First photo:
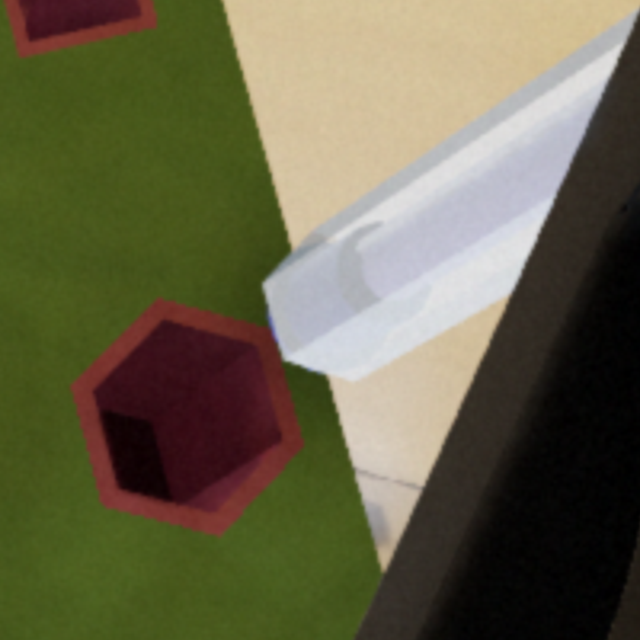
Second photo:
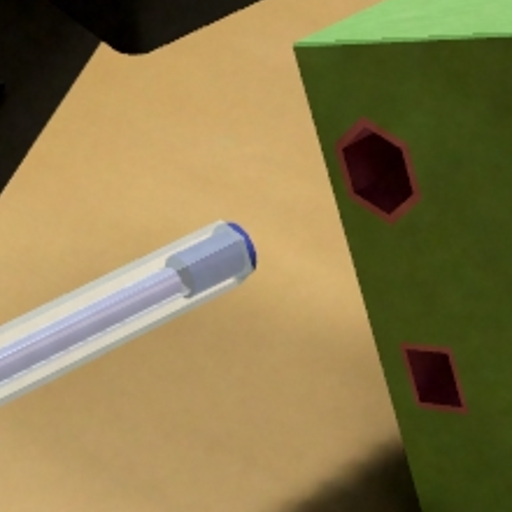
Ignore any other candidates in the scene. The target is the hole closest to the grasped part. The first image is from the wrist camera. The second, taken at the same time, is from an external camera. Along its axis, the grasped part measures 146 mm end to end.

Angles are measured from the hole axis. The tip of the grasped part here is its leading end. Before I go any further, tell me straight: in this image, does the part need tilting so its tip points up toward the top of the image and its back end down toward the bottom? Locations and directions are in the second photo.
Yes
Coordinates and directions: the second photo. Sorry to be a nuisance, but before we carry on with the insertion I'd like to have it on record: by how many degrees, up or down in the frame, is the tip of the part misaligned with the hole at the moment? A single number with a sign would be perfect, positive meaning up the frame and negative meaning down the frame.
-2°
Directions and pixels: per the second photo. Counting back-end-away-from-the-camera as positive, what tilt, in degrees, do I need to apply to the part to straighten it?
-4 degrees
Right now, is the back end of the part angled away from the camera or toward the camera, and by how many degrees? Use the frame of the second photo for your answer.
Away from the camera, 4 degrees
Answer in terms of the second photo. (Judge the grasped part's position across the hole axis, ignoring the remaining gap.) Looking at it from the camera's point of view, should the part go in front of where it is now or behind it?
front
